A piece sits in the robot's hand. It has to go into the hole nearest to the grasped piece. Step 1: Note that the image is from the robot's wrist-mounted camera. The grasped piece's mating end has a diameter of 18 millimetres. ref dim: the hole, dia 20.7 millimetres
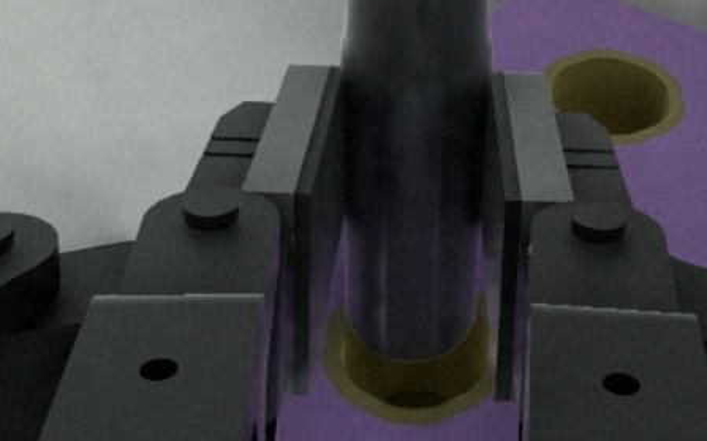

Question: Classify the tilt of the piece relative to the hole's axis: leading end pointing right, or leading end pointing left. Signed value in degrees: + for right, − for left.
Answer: 0

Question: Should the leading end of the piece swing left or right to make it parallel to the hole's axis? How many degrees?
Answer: 0°

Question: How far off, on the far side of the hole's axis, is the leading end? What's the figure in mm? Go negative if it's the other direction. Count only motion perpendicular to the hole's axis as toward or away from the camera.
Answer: 3.2

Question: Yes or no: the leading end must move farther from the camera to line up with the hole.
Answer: no

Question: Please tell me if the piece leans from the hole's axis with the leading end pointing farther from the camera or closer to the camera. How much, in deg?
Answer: 0°
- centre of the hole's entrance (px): [415, 343]
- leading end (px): [411, 321]
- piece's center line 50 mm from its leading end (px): [416, 31]
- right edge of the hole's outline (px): [492, 343]
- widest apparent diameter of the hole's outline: 151 px
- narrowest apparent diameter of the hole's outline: 122 px
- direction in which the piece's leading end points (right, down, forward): [-0.04, 0.84, 0.54]
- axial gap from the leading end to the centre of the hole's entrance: 0.8 mm
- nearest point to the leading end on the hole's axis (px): [416, 340]
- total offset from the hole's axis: 3.3 mm
